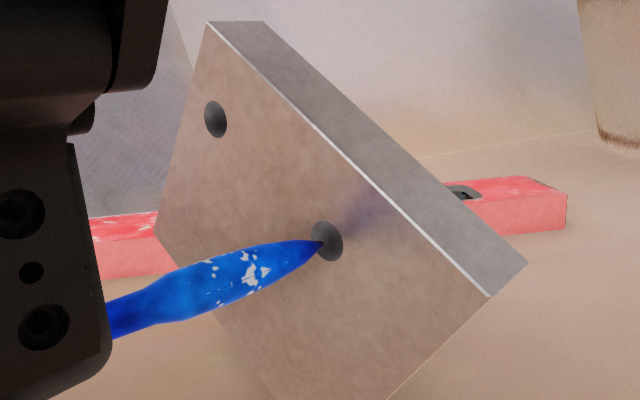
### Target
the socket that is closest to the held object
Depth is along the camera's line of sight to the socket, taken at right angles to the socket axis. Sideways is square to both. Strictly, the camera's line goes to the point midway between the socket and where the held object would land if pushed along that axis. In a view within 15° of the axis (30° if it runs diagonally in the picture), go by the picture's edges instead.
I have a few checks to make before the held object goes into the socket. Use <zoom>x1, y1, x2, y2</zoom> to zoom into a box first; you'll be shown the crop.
<zoom>210, 180, 370, 340</zoom>
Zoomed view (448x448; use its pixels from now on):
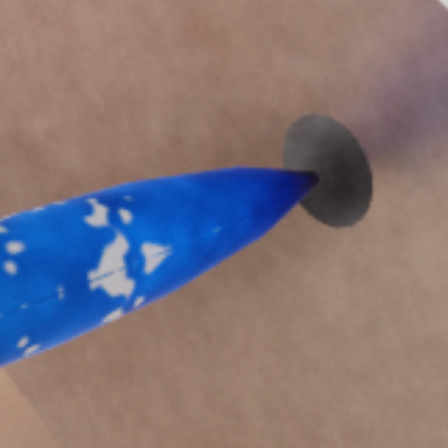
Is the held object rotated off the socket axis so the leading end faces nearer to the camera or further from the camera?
further
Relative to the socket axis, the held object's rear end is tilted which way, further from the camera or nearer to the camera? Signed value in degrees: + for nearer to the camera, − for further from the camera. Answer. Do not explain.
3
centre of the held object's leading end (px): [314, 178]
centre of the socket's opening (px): [326, 171]
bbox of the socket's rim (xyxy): [282, 114, 372, 227]
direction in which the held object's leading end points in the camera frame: [0.67, -0.18, 0.72]
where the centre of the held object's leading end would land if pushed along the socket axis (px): [328, 171]
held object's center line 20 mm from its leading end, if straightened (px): [163, 250]
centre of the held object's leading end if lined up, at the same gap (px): [312, 177]
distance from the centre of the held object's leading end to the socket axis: 0.2 mm
